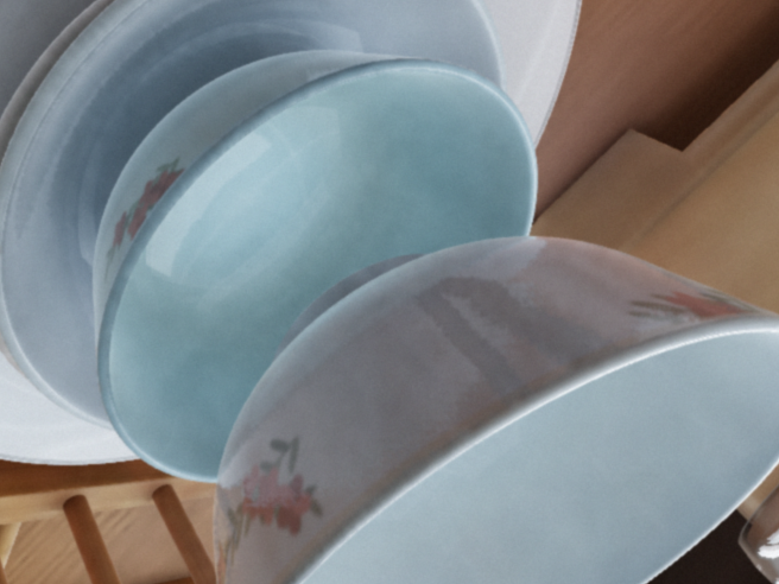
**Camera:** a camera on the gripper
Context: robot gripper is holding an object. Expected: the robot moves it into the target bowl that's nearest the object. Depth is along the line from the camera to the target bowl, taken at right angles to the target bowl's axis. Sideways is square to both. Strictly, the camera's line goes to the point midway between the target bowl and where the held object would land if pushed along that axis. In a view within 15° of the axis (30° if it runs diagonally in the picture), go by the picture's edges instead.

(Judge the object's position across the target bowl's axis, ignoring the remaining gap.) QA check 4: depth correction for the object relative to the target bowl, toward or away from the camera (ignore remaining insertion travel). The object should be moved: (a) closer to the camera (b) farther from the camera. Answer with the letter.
a

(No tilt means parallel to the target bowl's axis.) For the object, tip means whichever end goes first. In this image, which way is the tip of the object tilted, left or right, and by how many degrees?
Right, 5 degrees

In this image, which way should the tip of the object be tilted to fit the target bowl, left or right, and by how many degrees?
Left, 5 degrees
